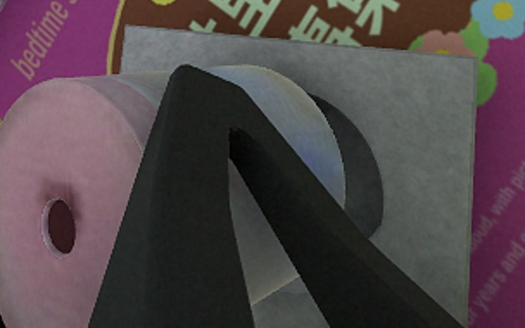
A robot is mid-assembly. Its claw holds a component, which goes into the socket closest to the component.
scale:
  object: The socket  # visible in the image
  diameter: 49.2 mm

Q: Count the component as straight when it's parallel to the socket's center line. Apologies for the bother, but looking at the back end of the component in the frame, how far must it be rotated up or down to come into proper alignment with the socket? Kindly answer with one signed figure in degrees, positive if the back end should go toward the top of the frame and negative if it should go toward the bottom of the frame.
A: +2°
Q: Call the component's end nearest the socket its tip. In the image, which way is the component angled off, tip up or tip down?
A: Tip up
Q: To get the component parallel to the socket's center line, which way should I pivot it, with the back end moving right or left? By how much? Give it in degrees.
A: 16° right
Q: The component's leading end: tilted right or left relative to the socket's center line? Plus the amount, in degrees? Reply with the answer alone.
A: 16° right
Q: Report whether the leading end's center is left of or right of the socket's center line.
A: Left
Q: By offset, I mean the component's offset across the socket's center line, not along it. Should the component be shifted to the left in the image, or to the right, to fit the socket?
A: It should be shifted to the right.
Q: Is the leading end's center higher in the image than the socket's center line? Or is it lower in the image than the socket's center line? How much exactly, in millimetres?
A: 6.2 mm higher
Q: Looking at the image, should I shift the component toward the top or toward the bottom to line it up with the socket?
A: Shift it toward the bottom of the image.
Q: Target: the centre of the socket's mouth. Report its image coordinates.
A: [281, 186]
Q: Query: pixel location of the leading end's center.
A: [251, 167]
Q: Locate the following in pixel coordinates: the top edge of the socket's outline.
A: [278, 87]
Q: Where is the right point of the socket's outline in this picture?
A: [383, 195]
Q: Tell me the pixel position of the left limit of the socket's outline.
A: [192, 179]
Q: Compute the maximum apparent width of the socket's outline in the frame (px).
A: 211
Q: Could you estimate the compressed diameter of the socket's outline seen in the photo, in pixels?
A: 185
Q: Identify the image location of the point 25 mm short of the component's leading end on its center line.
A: [182, 189]
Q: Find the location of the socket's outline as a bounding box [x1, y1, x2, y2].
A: [192, 87, 383, 292]
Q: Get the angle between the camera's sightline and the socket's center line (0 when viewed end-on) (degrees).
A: 19
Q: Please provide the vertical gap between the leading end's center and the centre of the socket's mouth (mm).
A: 11.7
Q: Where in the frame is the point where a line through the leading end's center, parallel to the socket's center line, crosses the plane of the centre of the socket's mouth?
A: [265, 160]
